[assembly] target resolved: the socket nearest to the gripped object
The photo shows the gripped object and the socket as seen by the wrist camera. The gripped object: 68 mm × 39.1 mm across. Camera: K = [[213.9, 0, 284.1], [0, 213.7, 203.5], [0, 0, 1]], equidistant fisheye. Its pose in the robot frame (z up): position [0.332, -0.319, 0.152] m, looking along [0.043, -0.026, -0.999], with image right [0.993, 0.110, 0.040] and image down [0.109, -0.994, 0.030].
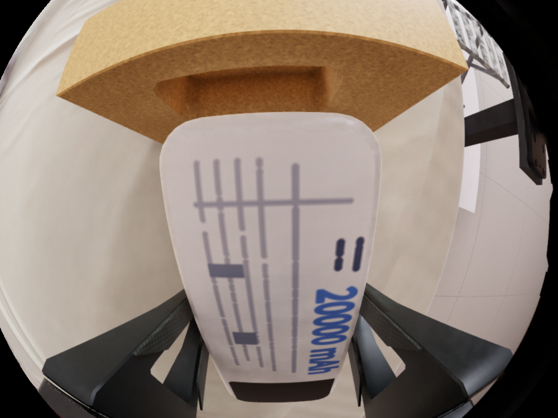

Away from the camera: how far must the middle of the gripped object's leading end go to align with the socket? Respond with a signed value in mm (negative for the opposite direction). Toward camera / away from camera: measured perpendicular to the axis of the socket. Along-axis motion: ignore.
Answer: 11.0

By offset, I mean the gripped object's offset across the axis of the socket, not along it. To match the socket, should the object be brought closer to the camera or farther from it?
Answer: Farther

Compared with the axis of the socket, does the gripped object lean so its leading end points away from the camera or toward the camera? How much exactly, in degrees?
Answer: toward, 15°

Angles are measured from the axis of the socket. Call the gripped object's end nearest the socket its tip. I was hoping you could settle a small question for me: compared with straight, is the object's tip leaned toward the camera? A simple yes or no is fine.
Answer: Yes

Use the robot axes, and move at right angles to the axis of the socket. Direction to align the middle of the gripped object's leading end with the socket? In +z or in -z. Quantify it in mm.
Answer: -z, 10.4 mm

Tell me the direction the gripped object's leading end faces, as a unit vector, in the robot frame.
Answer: [-0.13, 0.96, 0.25]

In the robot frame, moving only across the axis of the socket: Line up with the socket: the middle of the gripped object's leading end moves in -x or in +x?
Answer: -x

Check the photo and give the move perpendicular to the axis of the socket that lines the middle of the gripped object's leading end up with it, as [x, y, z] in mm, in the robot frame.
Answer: [-8.3, -1.2, -10.4]

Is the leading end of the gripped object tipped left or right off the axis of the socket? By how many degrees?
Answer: left, 1°
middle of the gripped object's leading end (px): (269, 116)
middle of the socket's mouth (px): (248, 95)
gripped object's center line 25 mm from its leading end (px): (271, 189)
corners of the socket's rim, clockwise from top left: (144, 85), (349, 68), (324, 113), (186, 121)
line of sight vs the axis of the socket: 63°
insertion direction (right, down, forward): [-0.04, -1.00, -0.03]
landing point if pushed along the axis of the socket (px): (268, 81)
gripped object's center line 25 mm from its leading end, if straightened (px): (271, 191)
